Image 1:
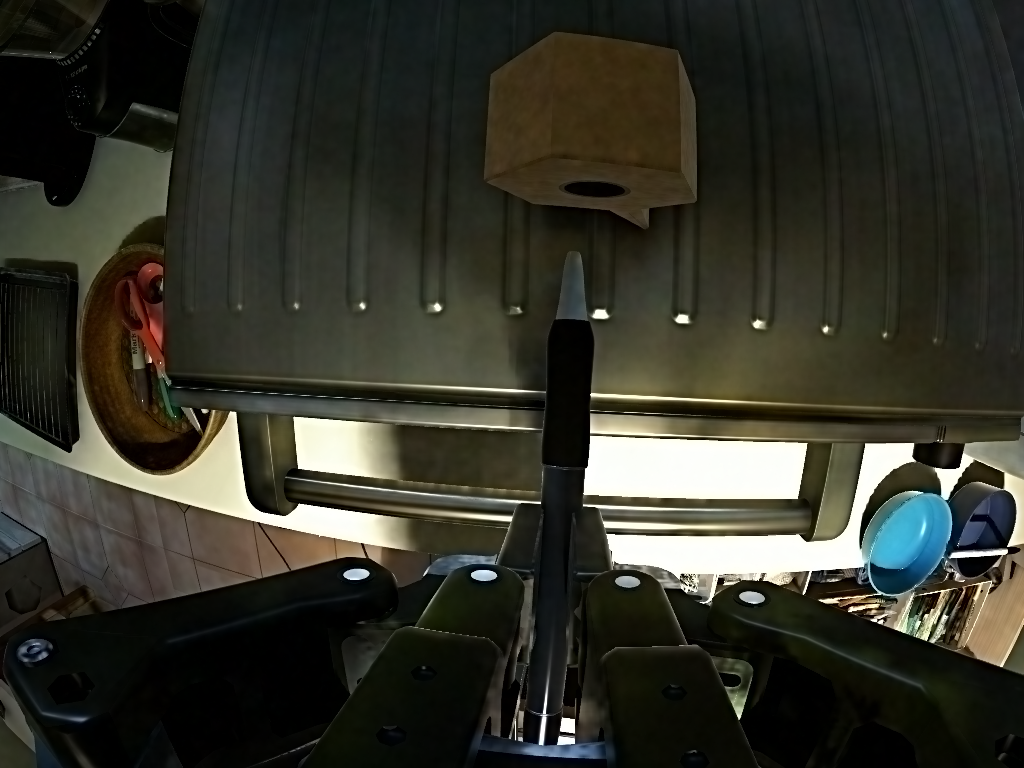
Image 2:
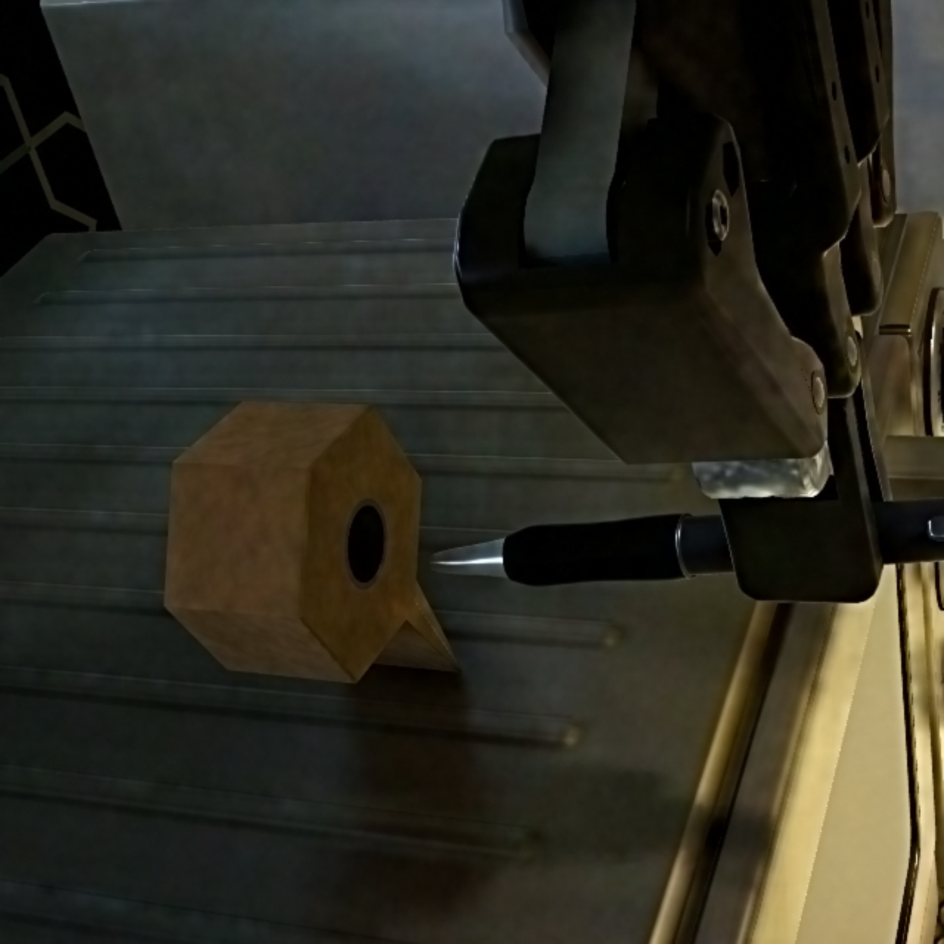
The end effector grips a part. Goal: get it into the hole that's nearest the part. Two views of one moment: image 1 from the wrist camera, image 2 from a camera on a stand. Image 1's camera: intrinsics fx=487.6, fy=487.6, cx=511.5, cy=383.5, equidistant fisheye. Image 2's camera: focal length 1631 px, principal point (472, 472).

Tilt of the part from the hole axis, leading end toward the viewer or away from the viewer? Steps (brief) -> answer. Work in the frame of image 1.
If it were straight, the part would be seen about 83° from end-on
It's seen about 75° from end-on
Its back end leans 83 - 75 = 8° toward the viewer, so its leading end points away from the viewer
Final answer: away
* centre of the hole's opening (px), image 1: (594, 189)
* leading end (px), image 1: (573, 252)
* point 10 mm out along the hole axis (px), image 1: (593, 231)
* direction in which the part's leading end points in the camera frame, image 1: [0.05, -1.00, -0.02]
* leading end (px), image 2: (432, 562)
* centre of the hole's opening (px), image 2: (366, 543)
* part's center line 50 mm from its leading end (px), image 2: (699, 545)
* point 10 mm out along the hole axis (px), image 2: (415, 547)
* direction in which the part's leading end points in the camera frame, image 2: [-0.88, 0.08, 0.47]
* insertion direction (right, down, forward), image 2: [-0.91, -0.04, 0.41]
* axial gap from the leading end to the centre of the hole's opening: 15.2 mm
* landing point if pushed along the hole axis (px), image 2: (356, 557)
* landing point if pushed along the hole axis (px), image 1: (576, 188)
